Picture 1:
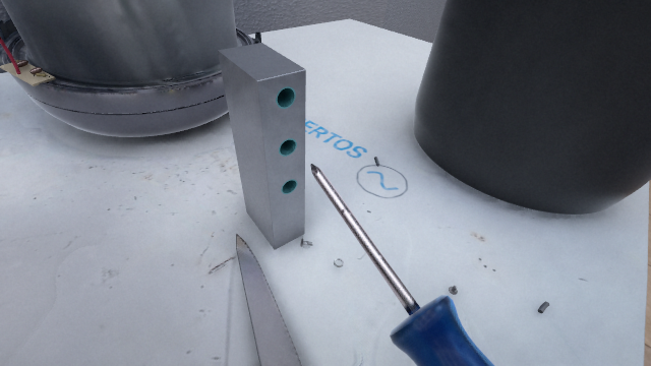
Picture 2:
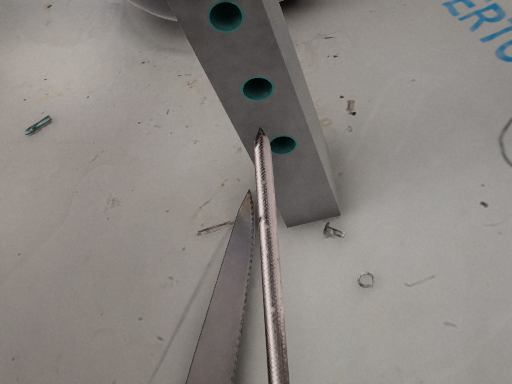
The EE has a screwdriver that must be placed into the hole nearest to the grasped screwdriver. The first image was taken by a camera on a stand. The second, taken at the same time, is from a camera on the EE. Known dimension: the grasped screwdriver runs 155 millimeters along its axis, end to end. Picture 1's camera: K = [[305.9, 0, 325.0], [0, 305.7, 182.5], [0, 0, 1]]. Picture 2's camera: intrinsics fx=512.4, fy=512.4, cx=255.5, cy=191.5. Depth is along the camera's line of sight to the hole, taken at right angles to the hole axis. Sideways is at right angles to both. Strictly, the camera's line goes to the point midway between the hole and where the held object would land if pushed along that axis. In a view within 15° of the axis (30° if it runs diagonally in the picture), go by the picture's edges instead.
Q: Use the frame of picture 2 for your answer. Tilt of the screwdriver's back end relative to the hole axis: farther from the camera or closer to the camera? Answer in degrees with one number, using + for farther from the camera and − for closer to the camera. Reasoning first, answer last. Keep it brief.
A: If it were straight, the screwdriver would be seen about 44° from end-on
It's seen about 57° from end-on
Its back end leans 57 - 44 = 13° farther from the camera, so its leading end points closer to the camera
Answer: 13
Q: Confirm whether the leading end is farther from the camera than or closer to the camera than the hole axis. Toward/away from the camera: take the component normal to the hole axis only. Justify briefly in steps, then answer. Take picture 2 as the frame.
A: Picture 2: leading end at [260, 128], hole at [257, 89]
Picture 1: leading end at [311, 164], hole at [287, 147]
Let g be the gap along the axis, d the offset away from picture 2's camera, and s the offset to the right in picture 2
s ≈ 0.0 mm
In picture 2 it looks 10.3 mm out along the axis: 0.64 g + 0.77 d = 10.3
In picture 1 it looks -1.6 mm across the axis (down is positive): 0.78 d - 0.63 s = -1.6
Solving: g = 18.6 mm, d = -2.1 mm
Answer: closer
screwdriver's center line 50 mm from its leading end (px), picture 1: [379, 260]
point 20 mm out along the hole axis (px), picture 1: [312, 170]
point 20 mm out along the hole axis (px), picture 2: [261, 137]
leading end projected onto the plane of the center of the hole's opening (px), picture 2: [257, 83]
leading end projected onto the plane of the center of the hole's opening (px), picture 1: [288, 143]
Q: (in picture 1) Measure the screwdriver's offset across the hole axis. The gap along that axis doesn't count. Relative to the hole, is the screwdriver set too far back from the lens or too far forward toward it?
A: Too far forward toward the lens, 1.3 mm.
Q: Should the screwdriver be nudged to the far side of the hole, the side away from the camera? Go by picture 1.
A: Yes
